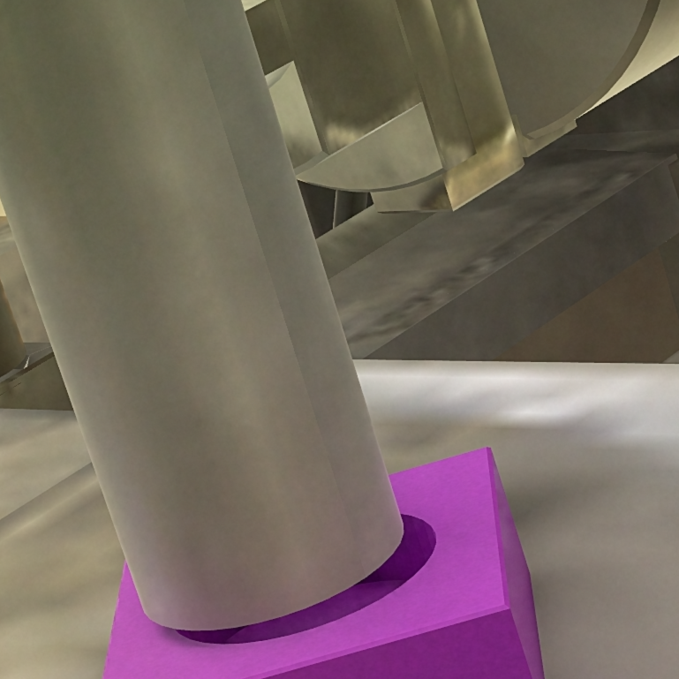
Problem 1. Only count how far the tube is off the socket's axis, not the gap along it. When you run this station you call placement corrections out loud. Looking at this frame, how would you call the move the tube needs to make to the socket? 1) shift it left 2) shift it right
2

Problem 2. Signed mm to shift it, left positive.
-4.1 mm

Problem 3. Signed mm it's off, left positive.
4.1 mm

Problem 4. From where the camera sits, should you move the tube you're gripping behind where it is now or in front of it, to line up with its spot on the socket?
In front

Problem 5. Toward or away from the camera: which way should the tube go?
Toward the camera

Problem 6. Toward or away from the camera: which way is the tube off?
Away from the camera
